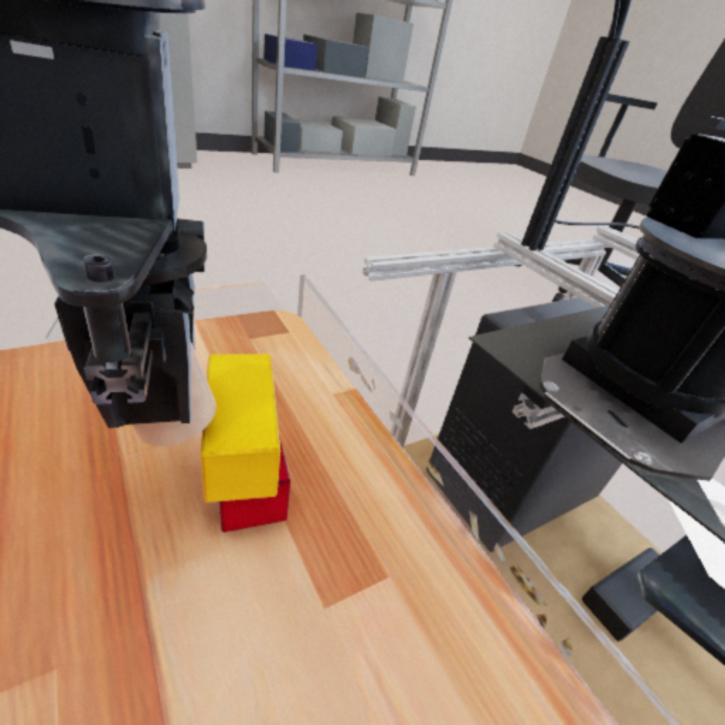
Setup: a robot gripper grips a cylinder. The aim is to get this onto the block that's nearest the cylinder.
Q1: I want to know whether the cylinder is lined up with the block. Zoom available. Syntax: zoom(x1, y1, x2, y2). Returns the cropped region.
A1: zoom(0, 280, 410, 690)
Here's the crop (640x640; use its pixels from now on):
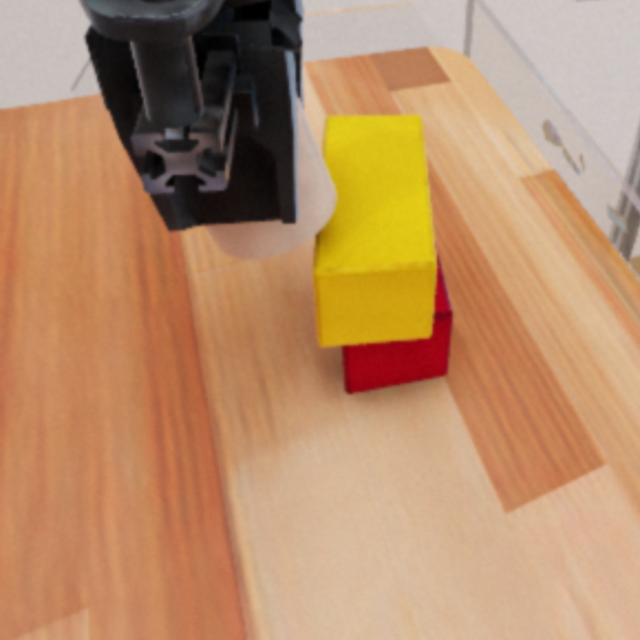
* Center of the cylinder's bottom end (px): (275, 211)
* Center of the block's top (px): (375, 180)
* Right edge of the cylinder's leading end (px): (336, 195)
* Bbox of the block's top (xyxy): [311, 112, 438, 271]
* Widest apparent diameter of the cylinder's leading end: 132 px
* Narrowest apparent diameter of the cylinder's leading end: 78 px
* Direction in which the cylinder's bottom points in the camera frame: [0.07, 0.77, 0.64]
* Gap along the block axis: 4 mm
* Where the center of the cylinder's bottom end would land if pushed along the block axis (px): (277, 225)
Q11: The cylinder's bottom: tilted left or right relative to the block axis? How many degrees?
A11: Right, 14°
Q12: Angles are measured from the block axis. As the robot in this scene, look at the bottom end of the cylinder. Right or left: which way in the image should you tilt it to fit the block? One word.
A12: left
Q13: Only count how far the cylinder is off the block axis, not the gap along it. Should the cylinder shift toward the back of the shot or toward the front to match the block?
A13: Toward the back
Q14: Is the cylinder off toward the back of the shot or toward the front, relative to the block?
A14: Toward the front
